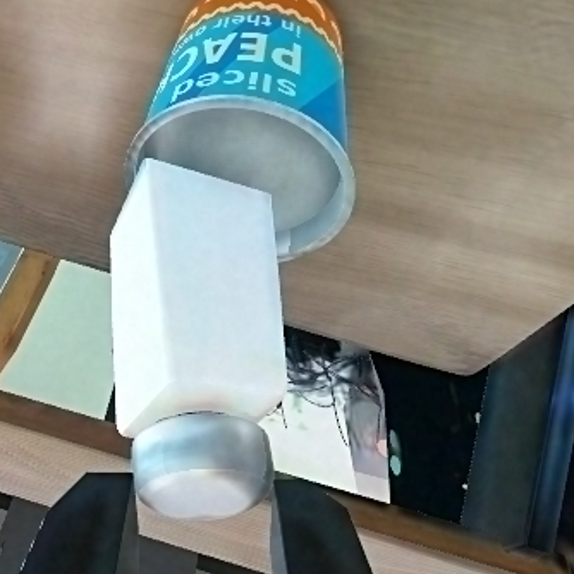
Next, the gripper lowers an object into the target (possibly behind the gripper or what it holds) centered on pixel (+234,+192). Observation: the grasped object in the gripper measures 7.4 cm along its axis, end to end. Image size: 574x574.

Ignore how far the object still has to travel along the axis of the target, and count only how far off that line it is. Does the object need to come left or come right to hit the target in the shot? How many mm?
Right, 12.3 mm
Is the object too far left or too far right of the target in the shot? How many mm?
Left, 12.3 mm
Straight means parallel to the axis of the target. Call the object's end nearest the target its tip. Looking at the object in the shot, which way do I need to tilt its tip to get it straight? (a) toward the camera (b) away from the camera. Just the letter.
a
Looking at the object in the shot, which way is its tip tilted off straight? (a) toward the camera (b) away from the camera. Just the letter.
b
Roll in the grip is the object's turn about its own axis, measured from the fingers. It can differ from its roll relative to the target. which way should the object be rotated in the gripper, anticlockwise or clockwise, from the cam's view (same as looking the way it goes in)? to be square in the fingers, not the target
anticlockwise
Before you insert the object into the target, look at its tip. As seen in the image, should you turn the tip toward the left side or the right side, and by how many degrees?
The right side, 14 degrees
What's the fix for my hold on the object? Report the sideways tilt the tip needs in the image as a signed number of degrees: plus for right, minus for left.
14°
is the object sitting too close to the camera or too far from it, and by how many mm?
too far from the camera, 2.8 mm
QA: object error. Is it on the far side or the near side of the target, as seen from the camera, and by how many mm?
Far side, 2.8 mm
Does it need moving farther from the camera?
No.
